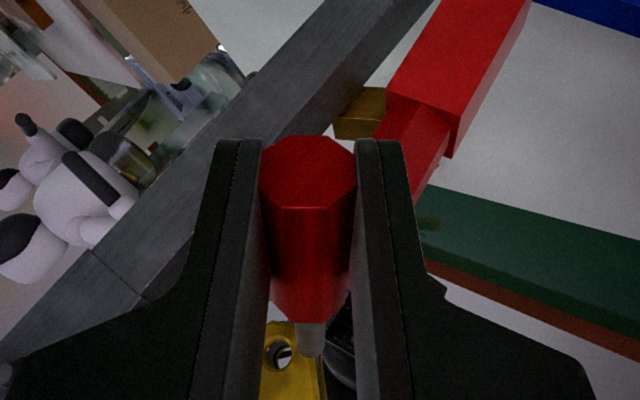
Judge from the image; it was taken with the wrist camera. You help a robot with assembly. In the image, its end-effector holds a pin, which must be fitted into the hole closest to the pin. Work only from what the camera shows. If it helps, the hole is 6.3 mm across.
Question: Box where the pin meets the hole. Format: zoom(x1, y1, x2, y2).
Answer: zoom(230, 220, 410, 400)
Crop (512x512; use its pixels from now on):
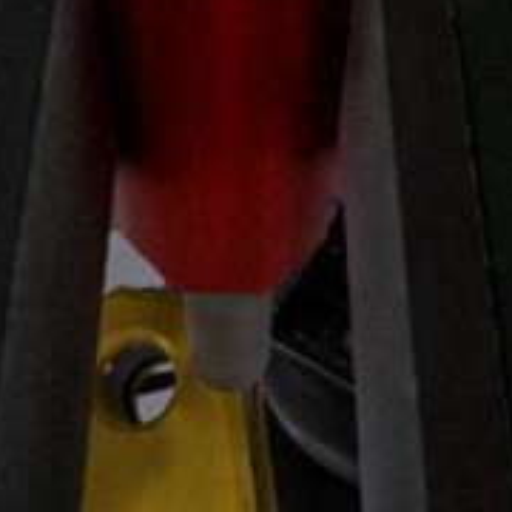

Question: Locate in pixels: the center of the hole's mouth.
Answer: (133, 379)

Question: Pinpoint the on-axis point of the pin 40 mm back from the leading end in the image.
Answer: (221, 69)

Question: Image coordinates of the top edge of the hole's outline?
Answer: (135, 336)

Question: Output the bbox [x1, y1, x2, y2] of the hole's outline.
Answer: [92, 336, 174, 424]

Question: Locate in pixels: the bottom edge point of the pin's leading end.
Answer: (229, 400)

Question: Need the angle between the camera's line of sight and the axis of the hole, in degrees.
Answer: 15°

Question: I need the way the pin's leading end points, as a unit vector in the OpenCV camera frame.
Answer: [-0.01, 0.64, 0.77]

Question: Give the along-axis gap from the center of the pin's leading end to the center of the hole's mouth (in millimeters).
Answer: 2.7 mm

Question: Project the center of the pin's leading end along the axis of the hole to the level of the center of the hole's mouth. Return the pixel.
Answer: (234, 370)

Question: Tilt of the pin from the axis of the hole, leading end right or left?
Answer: Left

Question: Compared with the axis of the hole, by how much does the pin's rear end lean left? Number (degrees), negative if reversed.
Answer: -8

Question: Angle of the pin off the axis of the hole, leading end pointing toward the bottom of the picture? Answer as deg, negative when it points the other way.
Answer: +12

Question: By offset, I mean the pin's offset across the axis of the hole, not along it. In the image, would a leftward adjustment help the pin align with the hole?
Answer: Yes

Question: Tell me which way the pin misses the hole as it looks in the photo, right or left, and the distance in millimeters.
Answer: Right, 8.0 millimeters

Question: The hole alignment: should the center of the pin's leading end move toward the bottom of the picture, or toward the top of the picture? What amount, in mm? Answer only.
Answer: Down, 0.6 mm

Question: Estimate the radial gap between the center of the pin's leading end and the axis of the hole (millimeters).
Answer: 8.0 mm
